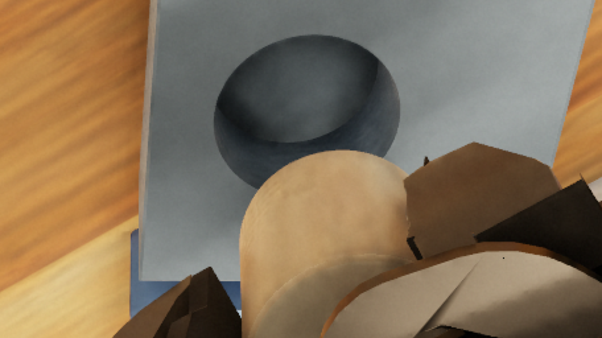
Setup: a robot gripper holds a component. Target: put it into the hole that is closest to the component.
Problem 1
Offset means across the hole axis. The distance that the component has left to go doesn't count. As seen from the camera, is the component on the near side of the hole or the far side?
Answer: far
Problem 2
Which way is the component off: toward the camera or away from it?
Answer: Away from the camera, 4.2 mm.
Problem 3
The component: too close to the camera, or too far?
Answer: Too far
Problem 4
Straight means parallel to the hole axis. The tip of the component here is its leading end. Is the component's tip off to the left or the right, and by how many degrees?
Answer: The right, 2°
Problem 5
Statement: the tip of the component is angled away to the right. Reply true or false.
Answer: true
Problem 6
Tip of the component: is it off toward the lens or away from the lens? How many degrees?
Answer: Away from the lens, 9°
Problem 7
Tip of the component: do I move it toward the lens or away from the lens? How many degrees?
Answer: Toward the lens, 9°
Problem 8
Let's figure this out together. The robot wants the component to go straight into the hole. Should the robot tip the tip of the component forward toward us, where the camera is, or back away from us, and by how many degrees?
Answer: Forward toward us, 9 degrees.
